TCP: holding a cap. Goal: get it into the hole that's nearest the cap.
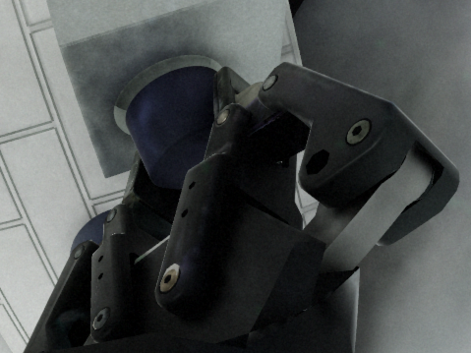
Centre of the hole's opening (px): (171, 99)
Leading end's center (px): (175, 103)
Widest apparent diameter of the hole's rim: 120 px
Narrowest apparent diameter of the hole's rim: 72 px
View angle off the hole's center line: 53 degrees
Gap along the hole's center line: 1.3 mm
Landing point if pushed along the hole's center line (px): (173, 100)
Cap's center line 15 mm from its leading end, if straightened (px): (189, 131)
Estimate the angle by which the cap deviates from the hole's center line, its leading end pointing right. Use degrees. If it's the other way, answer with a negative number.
-2
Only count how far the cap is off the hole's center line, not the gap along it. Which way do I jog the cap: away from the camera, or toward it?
toward
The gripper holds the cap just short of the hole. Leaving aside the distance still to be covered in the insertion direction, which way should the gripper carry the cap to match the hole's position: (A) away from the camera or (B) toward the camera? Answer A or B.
B
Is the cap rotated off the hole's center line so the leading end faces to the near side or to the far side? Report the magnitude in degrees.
3 degrees to the near side
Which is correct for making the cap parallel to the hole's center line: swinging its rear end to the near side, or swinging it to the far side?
Near side
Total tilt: 4 degrees
